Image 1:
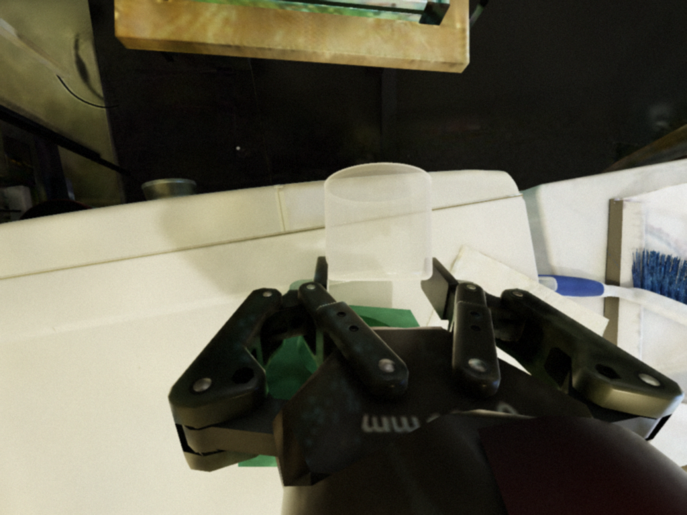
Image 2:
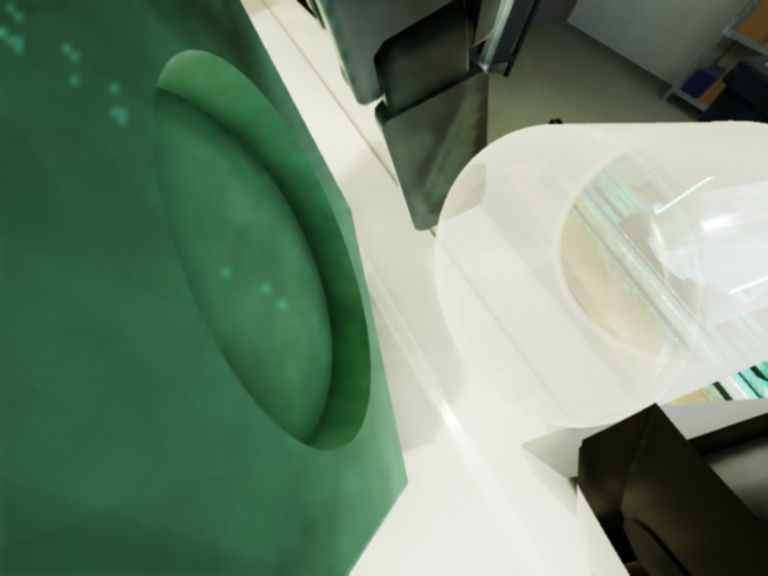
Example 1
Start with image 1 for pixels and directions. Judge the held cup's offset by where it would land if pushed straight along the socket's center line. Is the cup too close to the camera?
No.

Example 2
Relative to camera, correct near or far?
Near

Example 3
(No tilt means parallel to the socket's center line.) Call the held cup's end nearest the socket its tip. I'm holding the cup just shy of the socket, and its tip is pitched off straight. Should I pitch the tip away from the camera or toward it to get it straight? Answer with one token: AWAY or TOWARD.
AWAY

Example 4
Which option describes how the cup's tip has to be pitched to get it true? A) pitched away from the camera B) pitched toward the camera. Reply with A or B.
A

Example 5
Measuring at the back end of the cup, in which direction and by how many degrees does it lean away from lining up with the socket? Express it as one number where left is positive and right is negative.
+11°

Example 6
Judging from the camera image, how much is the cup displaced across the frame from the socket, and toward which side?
5.5 mm toward the right

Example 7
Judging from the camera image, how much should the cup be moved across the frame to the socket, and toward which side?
5.5 mm toward the left
